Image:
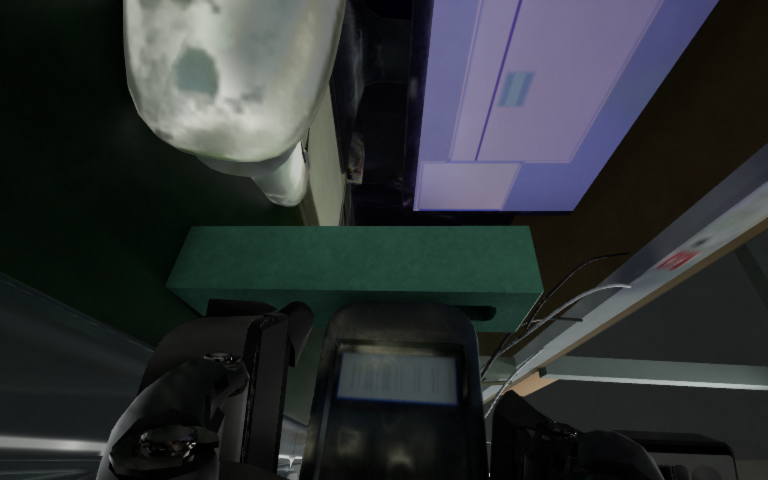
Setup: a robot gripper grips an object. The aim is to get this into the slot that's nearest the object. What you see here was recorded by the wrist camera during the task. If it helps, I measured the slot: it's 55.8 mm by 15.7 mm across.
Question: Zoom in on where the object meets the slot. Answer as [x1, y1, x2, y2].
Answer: [150, 80, 550, 480]
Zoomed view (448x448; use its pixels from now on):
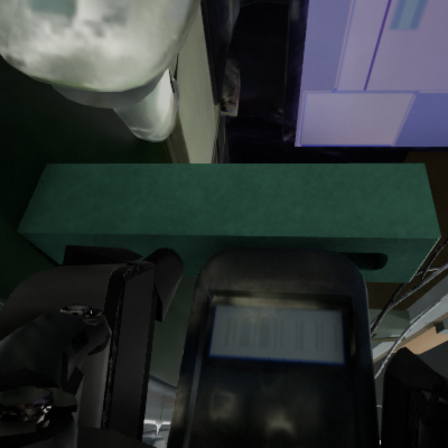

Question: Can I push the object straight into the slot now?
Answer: Not yet. Move the object 8.3 mm right and 9.2 mm farther from the camera. Then push it straight in.
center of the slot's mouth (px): [305, 260]
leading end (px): [281, 251]
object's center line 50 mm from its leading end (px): [272, 428]
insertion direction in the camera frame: [0.05, -0.83, 0.56]
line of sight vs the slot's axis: 67°
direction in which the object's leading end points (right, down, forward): [0.07, -0.81, 0.58]
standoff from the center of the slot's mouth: 0.8 mm
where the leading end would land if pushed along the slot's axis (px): [281, 249]
